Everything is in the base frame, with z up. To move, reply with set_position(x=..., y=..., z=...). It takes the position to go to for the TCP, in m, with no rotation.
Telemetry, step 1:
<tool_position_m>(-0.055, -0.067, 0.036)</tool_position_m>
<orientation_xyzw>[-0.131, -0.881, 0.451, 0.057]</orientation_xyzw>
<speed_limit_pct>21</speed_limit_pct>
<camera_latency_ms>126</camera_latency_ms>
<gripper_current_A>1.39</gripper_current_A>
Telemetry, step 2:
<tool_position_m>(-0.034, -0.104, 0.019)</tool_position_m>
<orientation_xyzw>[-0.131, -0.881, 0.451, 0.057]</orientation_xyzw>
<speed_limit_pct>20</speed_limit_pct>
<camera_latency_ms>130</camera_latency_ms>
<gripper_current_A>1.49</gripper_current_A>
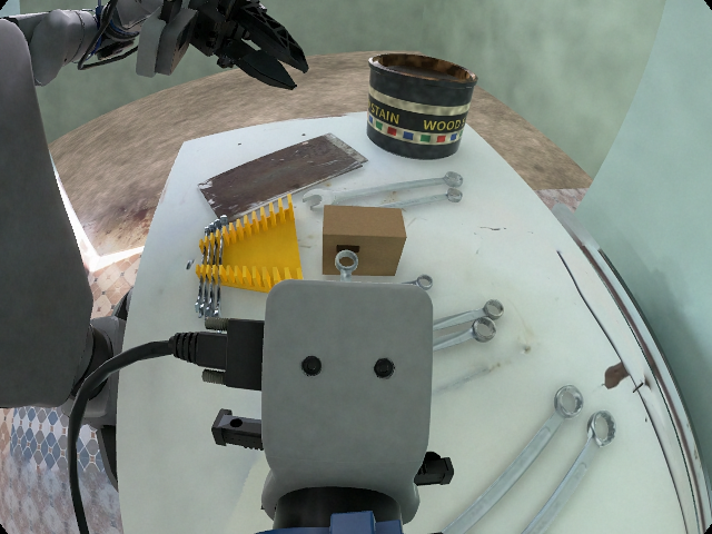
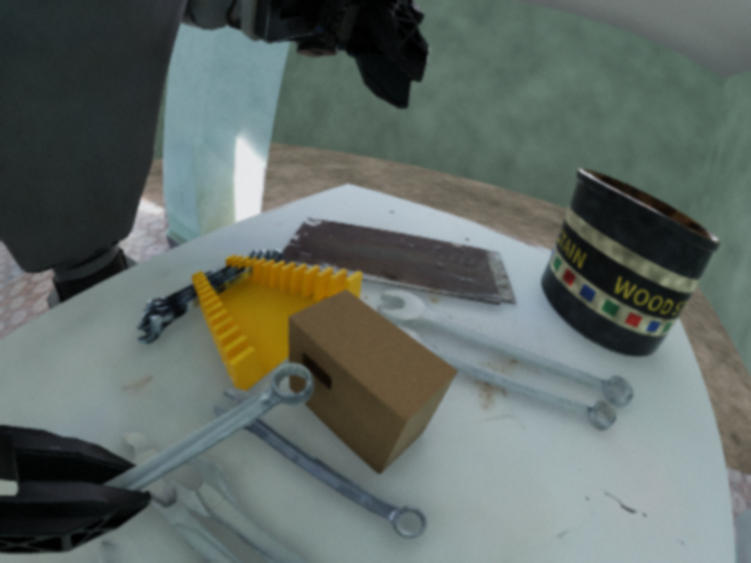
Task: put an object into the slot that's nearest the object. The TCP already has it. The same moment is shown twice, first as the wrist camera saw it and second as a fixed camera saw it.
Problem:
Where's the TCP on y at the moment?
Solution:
-0.104 m
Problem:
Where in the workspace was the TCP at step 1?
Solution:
(-0.055, -0.067, 0.036)
